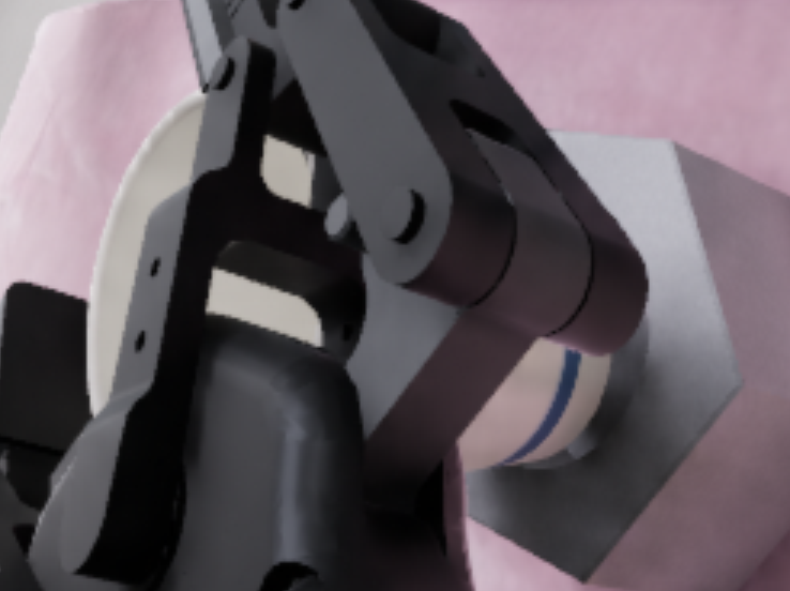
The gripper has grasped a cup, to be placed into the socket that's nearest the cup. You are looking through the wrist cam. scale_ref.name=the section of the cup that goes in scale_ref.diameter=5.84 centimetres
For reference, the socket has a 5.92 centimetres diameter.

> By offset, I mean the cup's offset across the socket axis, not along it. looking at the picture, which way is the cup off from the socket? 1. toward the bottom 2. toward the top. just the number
1
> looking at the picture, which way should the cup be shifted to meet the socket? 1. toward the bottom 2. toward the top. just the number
2
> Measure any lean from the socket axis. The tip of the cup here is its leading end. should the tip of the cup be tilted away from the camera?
no
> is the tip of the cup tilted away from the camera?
yes
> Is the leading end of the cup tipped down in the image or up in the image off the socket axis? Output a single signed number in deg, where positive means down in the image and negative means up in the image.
-5.6
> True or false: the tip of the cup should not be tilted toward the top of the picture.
True
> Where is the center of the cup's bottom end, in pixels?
(511, 330)
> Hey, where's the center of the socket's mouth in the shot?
(536, 320)
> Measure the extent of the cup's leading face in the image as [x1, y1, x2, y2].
[425, 209, 613, 462]
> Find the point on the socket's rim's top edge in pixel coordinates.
(564, 189)
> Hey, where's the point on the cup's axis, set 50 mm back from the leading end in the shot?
(339, 307)
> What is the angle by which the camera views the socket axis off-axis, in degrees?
42.9°
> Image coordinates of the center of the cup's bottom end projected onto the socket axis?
(515, 314)
